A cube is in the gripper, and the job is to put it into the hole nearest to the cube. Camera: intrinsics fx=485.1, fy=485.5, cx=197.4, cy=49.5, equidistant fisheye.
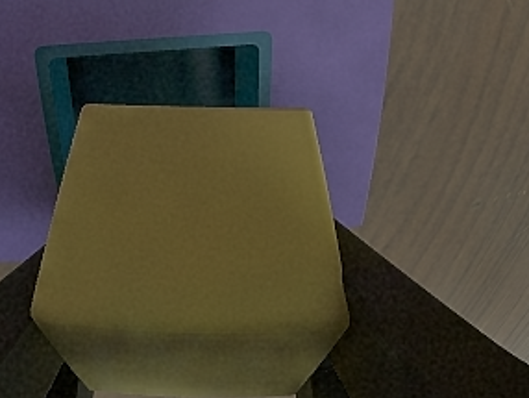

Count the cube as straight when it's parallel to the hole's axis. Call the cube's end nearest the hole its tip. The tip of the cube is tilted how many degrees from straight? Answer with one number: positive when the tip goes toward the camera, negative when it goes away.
+17°
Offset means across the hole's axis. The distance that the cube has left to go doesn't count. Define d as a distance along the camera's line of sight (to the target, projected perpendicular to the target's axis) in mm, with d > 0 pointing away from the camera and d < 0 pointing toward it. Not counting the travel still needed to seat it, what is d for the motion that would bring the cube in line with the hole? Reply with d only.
-0.7
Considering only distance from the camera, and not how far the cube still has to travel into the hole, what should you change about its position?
Move it closer to the camera
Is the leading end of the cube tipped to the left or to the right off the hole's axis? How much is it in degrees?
11° right
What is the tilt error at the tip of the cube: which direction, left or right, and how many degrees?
Right, 11°
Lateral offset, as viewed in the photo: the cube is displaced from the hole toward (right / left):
Right
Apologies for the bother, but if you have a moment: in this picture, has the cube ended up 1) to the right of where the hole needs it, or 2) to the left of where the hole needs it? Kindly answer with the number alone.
1
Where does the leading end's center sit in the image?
(196, 176)
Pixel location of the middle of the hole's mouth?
(160, 144)
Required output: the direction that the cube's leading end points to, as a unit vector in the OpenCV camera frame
[0.02, -0.60, 0.80]
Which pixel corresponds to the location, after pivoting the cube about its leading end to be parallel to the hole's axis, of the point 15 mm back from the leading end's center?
(216, 255)
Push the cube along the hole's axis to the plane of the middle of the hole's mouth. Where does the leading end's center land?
(188, 144)
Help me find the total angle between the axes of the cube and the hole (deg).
20
